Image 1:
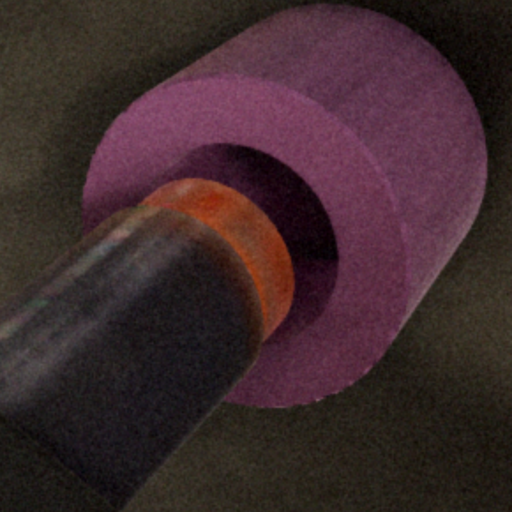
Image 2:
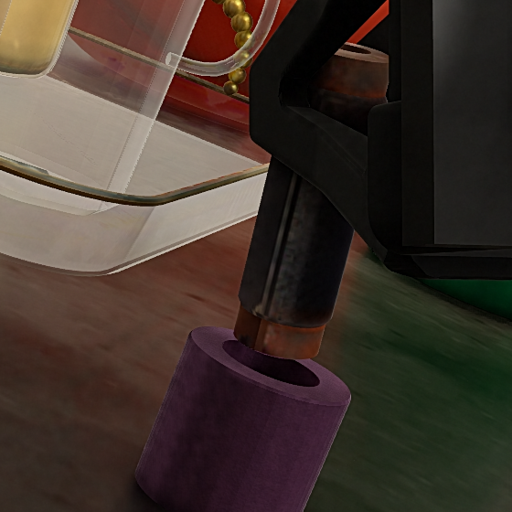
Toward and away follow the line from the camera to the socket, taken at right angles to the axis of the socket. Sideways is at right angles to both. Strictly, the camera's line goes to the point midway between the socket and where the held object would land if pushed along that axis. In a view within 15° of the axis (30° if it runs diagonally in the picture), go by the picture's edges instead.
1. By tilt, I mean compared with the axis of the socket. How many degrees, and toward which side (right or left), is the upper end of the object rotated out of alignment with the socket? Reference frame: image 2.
8° to the left

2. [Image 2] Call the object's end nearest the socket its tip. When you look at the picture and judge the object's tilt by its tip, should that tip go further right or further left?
The tip should go further left.

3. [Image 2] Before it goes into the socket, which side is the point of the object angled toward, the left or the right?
It's angled toward the right.

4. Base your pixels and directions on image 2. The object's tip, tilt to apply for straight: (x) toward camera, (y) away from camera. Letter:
x

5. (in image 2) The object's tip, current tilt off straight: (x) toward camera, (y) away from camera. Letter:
y

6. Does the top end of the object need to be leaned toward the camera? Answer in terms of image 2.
No
